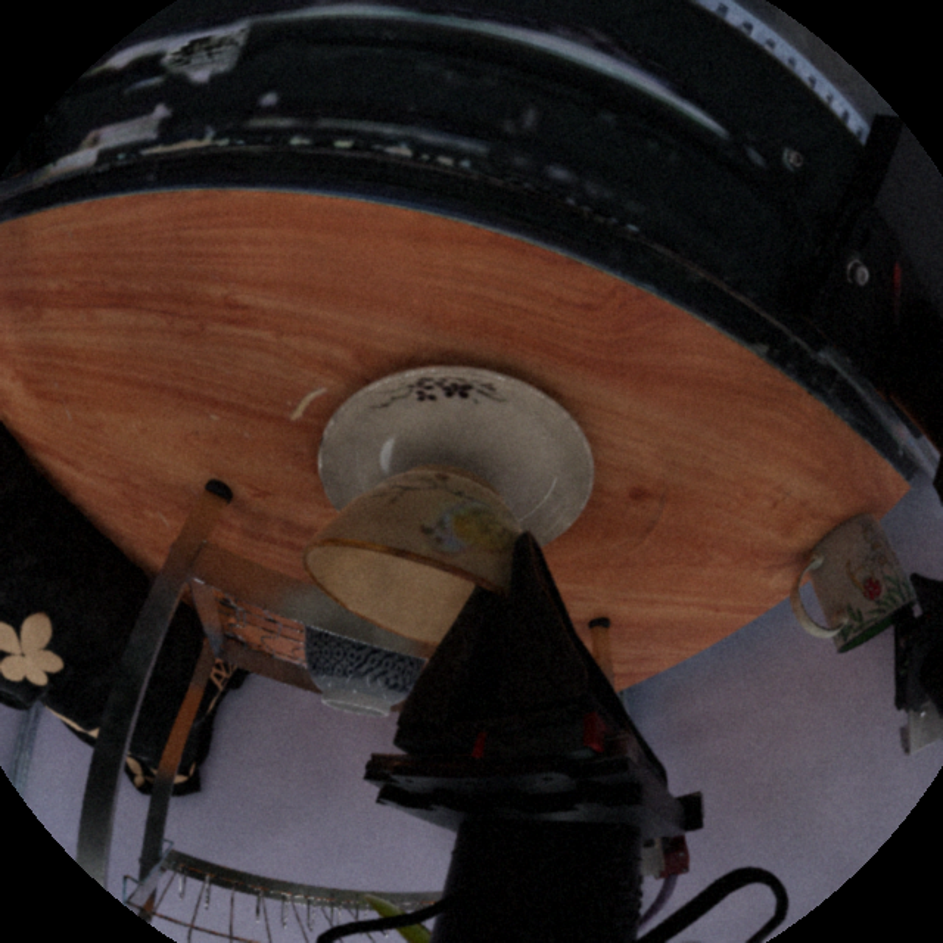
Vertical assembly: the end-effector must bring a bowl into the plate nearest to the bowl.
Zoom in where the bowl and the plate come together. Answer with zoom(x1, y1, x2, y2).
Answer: zoom(250, 240, 690, 680)
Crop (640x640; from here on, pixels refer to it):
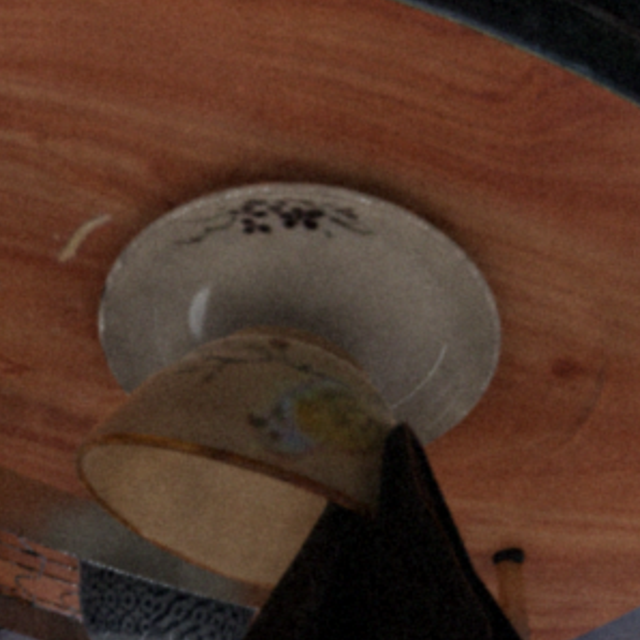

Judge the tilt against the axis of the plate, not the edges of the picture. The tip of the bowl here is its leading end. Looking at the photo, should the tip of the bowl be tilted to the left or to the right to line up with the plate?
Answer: To the left.

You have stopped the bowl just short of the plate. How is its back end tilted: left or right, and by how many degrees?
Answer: Left, 10°

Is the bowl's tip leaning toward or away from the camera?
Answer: It's leaning toward the camera.

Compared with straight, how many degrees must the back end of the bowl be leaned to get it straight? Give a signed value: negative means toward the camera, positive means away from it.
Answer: -5°
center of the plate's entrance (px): (299, 364)
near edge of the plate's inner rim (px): (318, 197)
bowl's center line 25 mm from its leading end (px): (274, 436)
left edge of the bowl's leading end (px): (216, 360)
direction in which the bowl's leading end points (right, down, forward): [0.23, -0.73, 0.64]
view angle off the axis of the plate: 48°
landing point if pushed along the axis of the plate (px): (295, 364)
